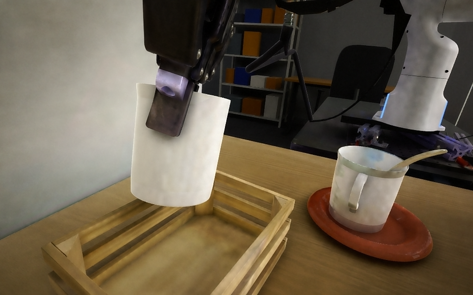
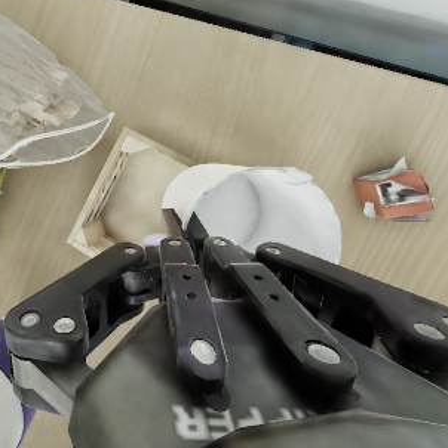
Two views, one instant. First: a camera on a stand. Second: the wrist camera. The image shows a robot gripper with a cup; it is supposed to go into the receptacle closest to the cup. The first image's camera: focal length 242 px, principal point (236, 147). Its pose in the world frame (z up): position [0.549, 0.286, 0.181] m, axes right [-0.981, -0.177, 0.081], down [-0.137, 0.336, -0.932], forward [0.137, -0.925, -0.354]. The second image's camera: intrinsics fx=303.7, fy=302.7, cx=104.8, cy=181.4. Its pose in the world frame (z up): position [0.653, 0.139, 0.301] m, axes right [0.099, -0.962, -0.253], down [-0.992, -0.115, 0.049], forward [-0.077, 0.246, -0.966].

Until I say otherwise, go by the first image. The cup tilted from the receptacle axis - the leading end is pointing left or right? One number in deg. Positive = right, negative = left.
-8
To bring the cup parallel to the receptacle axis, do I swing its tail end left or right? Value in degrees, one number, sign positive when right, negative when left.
-8
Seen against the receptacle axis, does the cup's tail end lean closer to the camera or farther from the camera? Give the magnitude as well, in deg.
11° farther
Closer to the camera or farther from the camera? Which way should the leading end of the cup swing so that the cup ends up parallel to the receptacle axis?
farther
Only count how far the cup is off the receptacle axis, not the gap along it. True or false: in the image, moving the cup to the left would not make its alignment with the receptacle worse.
False
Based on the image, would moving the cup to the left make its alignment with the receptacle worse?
Yes
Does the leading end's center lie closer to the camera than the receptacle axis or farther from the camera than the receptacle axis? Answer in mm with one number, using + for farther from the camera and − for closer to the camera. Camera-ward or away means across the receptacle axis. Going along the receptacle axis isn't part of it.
24.0
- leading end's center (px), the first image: (172, 191)
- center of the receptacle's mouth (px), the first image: (194, 218)
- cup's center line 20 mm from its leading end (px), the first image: (175, 168)
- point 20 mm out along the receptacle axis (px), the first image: (194, 196)
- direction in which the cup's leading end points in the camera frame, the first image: [-0.17, 0.98, 0.14]
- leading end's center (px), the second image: (206, 208)
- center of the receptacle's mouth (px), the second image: (180, 235)
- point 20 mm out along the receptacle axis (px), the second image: (180, 241)
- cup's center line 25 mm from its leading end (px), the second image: (218, 216)
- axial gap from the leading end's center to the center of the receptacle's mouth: 10.9 mm
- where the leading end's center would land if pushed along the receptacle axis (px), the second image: (205, 206)
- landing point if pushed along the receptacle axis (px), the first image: (172, 202)
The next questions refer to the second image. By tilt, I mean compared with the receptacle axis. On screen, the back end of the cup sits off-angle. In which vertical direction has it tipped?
Down
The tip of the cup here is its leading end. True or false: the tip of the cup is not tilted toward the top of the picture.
False
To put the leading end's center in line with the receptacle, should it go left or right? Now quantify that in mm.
18.3 mm left
